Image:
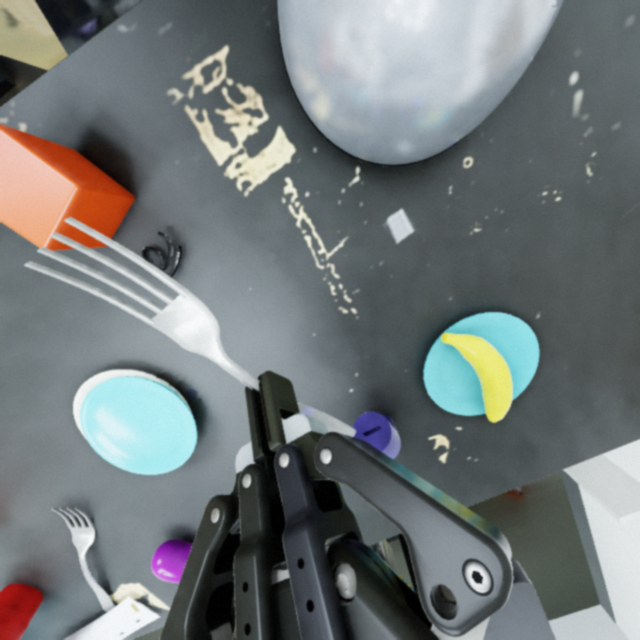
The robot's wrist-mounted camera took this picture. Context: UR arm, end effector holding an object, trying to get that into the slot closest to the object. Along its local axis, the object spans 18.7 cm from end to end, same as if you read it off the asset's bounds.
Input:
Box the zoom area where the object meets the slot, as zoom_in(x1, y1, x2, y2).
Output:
zoom_in(310, 390, 410, 490)
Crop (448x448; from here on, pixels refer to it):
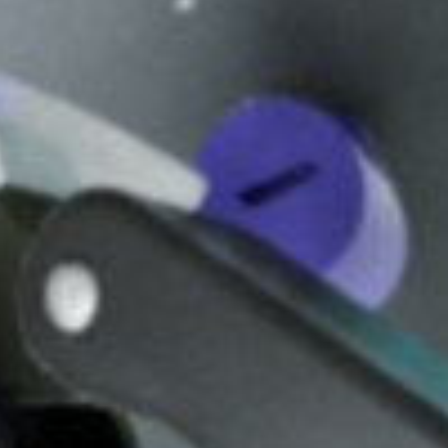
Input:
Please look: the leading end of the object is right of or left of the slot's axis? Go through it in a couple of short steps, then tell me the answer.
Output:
Leading end at (179, 211), slot at (273, 187)
Gap along the axis ≈ 19.4 mm
Pushed straight in, it lands at (217, 238)
Its miss has a component of 61.1 px left
Scale that way ≈ 5.58 px/mm
Offset = 61.1 / 5.58 = 10.9 mm
Answer: Left
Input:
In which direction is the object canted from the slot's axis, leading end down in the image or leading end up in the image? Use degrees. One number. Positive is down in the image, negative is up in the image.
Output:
5
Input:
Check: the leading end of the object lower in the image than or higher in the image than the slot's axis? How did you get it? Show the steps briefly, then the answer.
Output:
Leading end at (179, 211), slot at (273, 187)
Gap along the axis ≈ 19.4 mm
Pushed straight in, it lands at (217, 238)
Its miss has a component of 44.3 px down in the image
Scale that way ≈ 6.16 px/mm
Offset = 44.3 / 6.16 = 7.2 mm
Answer: Lower
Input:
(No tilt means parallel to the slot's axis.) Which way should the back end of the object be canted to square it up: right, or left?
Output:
It should be canted right.
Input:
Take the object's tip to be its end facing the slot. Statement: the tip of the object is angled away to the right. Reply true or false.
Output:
true
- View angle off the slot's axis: 20°
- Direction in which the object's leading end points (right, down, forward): [0.57, 0.57, 0.59]
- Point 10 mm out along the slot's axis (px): (256, 172)
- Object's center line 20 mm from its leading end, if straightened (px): (134, 179)
